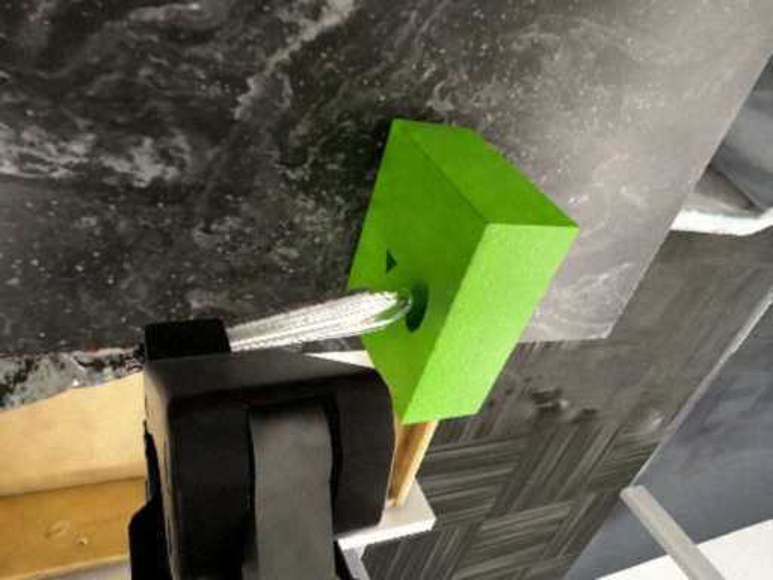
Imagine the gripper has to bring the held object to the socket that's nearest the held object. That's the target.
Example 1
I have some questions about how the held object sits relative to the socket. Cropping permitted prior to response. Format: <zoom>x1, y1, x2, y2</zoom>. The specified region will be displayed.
<zoom>210, 170, 480, 440</zoom>
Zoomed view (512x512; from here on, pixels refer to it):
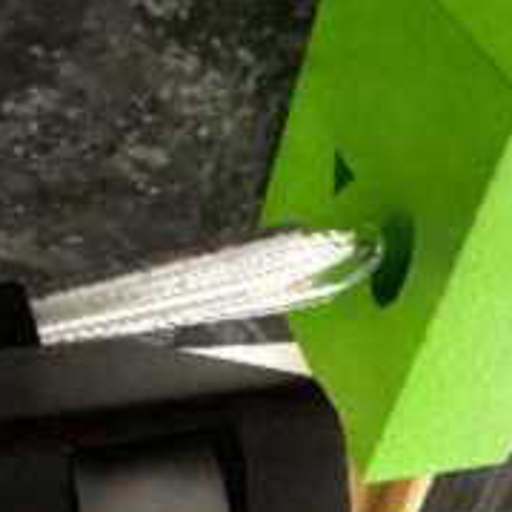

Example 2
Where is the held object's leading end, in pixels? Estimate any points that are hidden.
(380, 248)

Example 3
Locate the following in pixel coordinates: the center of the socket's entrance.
(391, 258)

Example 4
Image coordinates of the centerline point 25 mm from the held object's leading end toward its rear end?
(279, 266)

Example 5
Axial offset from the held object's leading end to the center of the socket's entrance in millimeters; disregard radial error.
0.5 mm

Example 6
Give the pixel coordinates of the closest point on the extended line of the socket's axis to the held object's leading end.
(389, 258)

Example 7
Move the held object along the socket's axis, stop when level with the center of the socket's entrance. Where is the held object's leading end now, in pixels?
(382, 247)

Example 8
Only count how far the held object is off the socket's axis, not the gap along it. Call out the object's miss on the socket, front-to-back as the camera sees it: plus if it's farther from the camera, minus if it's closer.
+3.7 mm

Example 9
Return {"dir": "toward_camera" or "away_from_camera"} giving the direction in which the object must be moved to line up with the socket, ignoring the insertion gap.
{"dir": "toward_camera"}

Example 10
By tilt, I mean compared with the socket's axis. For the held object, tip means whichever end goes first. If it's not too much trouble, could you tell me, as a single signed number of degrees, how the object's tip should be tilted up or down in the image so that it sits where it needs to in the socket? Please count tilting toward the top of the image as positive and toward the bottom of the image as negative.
-7°

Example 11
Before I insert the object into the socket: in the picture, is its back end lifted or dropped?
Dropped

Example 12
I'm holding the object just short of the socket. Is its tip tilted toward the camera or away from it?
Away from the camera.

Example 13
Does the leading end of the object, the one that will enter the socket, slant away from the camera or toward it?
away
